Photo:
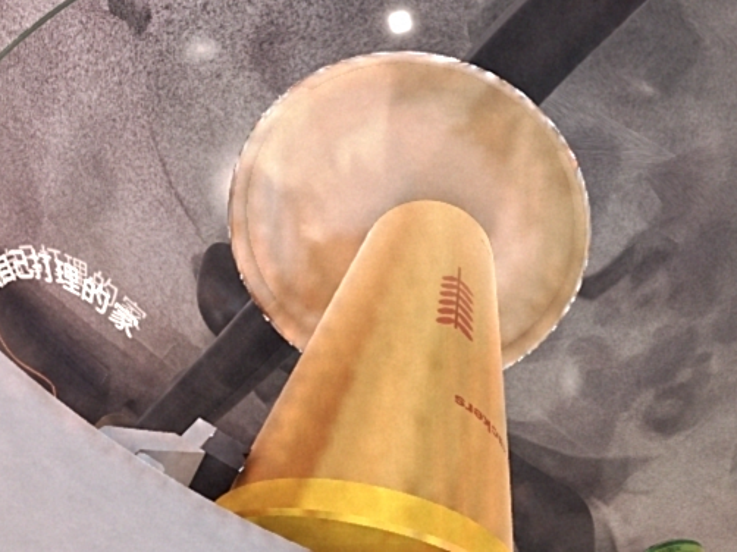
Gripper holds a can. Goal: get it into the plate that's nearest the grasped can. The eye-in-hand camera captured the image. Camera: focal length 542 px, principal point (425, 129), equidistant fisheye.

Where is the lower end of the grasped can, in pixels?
(427, 260)
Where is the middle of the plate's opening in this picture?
(400, 242)
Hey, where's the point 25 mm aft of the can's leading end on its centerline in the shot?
(423, 281)
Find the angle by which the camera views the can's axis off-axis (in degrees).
23
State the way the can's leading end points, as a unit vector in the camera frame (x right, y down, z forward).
[0.08, -0.15, 0.98]
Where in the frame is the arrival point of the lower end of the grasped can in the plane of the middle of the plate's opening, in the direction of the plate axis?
(429, 256)
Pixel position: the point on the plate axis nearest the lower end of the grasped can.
(398, 247)
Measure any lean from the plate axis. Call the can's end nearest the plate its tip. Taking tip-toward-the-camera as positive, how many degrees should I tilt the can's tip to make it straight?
2 degrees
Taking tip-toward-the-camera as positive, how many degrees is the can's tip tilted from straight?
-2 degrees
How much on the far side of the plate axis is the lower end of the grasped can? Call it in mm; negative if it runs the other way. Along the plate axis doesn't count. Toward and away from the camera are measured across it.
1.6
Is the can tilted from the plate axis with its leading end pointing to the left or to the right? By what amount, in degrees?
1° left
